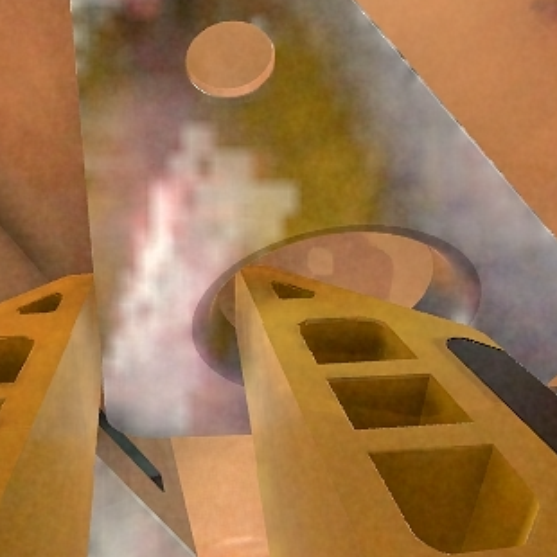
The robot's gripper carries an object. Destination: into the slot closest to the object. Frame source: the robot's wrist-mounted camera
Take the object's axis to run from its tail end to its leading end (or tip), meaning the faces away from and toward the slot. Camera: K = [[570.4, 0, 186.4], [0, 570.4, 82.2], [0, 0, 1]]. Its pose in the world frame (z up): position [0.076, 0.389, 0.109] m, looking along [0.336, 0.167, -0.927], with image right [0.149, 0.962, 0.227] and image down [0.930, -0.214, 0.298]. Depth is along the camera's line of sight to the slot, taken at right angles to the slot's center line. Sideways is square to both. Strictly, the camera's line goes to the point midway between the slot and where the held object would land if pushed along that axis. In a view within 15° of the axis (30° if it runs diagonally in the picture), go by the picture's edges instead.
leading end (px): [121, 427]
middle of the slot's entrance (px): [116, 435]
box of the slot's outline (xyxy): [64, 370, 165, 494]
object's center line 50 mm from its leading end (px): [346, 311]
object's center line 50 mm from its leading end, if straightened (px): [347, 280]
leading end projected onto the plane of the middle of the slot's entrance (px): [106, 437]
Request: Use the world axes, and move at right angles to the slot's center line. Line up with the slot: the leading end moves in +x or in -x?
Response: +x
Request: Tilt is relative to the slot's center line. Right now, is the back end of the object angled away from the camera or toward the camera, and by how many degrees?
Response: Toward the camera, 24 degrees
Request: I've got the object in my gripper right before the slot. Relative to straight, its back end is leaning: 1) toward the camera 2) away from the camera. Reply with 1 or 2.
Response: 1
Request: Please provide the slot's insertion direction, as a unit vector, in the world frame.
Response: [0.36, -0.93, 0.00]
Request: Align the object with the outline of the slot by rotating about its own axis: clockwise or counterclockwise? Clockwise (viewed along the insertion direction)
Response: clockwise
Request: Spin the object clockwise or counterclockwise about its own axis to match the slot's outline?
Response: clockwise
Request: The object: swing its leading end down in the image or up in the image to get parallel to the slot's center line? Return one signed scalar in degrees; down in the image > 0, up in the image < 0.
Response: 4
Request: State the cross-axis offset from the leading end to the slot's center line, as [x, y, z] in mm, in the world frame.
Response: [4.0, 1.5, -3.3]
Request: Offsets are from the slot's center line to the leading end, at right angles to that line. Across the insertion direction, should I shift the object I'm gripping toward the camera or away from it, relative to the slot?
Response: I should shift it away from the camera.
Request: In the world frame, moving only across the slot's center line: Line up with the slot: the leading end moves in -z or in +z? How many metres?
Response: -z, 0.0033 m
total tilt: 24 degrees
